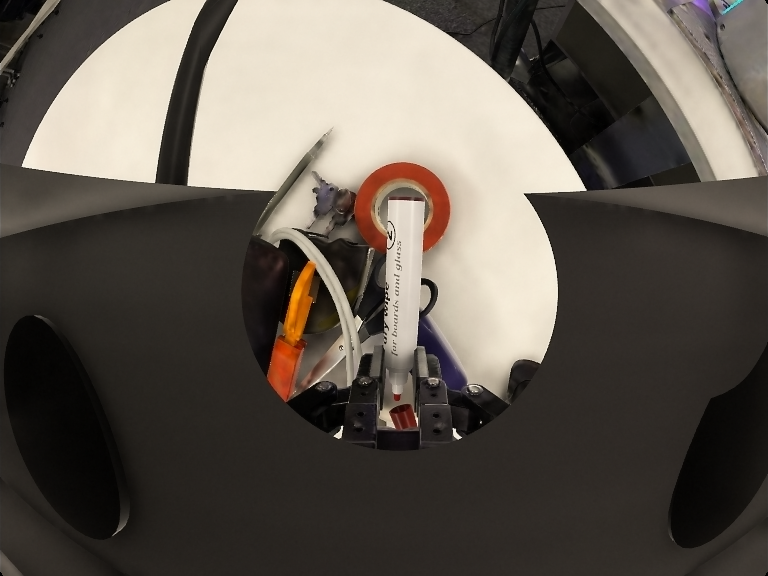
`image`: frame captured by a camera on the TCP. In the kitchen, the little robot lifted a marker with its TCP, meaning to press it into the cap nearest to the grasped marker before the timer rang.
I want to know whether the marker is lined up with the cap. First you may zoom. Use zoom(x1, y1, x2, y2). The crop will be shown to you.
zoom(340, 330, 440, 430)
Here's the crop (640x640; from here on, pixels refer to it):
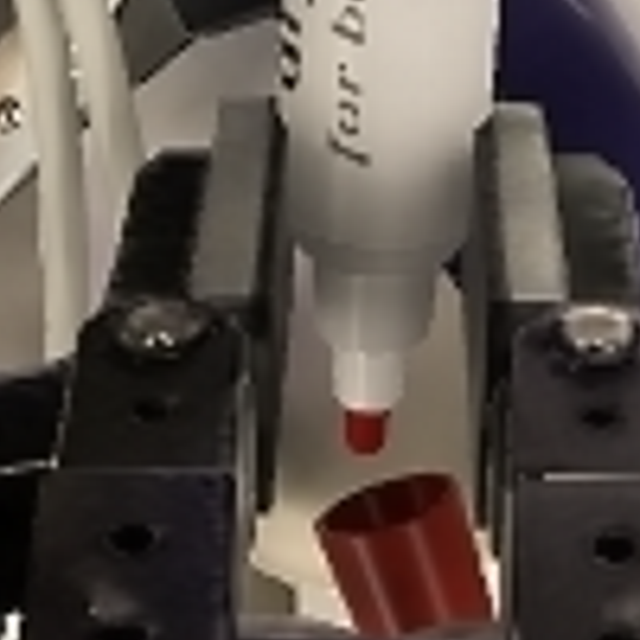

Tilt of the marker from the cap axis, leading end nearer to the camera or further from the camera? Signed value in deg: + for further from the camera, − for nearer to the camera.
18

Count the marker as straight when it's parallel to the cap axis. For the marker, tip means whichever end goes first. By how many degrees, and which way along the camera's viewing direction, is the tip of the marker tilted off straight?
18° away from the camera

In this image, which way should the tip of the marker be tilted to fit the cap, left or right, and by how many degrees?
Right, 18 degrees

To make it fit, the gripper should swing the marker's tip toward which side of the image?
Right

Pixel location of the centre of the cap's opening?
[385, 503]

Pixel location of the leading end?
[364, 450]

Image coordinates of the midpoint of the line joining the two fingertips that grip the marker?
[380, 189]

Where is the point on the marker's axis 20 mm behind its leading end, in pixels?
[375, 269]

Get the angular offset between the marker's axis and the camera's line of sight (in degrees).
57

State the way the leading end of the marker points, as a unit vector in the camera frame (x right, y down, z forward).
[-0.03, 0.97, 0.23]

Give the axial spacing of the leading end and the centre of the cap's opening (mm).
6.5

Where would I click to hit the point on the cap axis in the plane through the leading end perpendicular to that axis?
[365, 444]

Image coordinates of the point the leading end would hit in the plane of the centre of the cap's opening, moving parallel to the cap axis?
[385, 509]

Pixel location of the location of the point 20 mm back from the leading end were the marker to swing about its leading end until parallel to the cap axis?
[299, 259]

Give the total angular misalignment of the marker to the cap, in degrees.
25
